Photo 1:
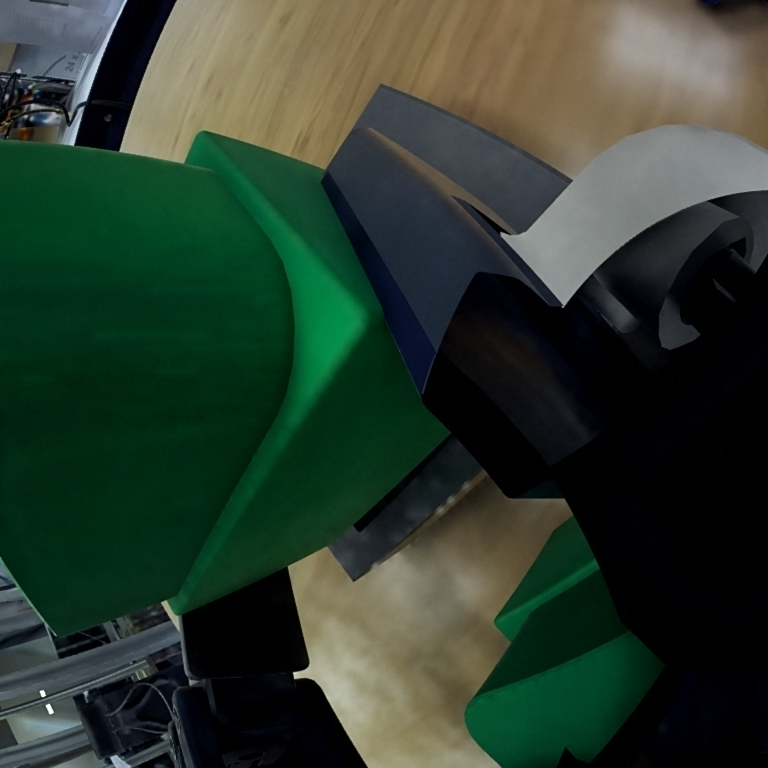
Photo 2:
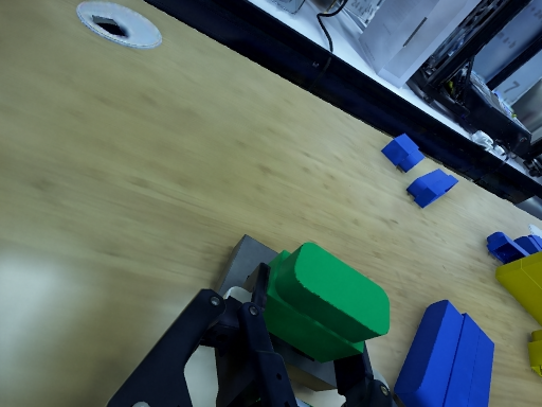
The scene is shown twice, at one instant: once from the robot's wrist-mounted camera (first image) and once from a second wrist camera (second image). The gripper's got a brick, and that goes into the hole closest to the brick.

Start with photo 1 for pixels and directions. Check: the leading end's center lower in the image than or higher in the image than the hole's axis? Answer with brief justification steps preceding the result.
Leading end at (362, 399), hole at (386, 390)
Gap along the axis ≈ 10.2 mm
Pushed straight in, it lands at (395, 392)
Its miss has a component of 3.8 px toward the bottom of the picture
Scale that way ≈ 4.96 px/mm
Offset = 3.8 / 4.96 = 0.8 mm
=> lower

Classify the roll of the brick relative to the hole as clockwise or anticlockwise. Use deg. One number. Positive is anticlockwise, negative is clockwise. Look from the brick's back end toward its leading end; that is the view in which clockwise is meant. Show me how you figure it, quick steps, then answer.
Across its leading end, its midline runs from (318, 339) to (414, 468)
Matched to the hole, that would run from (316, 342) to (417, 465)
So it's rolled about 3° clockwise
=> -3

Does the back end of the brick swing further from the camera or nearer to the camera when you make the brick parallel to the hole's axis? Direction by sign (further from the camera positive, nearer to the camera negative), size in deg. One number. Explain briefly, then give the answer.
Leading end at (362, 399)
50 mm back along its center line: (61, 455)
If it were straight, that would be at (61, 458)
The difference has a component of 0.1 px nearer to the camera
At about 0.61 px/mm, that's 0.1 / 0.61 = 0.2 mm
Its back end leans asin(0.2 / 50) = 0° that way
=> 0

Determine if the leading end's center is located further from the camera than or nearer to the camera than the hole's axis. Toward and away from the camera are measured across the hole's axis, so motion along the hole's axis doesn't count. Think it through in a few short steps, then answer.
Photo 1: leading end at (362, 399), hole at (386, 390)
Photo 2: leading end at (288, 316), hole at (280, 316)
Let g be the gap along the axis, d the offset away from photo 1's camera, and s the offset downward in photo 1
s ≈ 0.8 mm
In photo 1 it looks 4.6 mm out along the axis: 0.62 g + 0.79 d - 0.01 s = 4.6
In photo 2 it looks 2.2 mm across the axis (down is positive): -1.0 d + 0.1 s = 2.2
Solving: g = 10.1 mm, d = -2.1 mm
=> nearer

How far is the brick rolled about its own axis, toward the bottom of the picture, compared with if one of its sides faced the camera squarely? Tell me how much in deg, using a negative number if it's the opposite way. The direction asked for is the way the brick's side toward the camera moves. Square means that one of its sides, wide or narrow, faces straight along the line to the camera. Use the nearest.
-33
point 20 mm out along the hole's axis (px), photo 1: (313, 404)
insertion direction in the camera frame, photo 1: [0.61, -0.10, 0.79]
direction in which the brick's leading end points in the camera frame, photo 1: [0.61, -0.10, 0.79]
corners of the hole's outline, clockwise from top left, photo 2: (248, 274), (321, 315), (314, 362), (230, 318)
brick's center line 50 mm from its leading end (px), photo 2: (335, 291)
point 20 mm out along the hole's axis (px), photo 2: (295, 308)
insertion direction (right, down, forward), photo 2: [-0.46, 0.56, 0.69]
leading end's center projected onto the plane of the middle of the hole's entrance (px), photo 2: (281, 320)
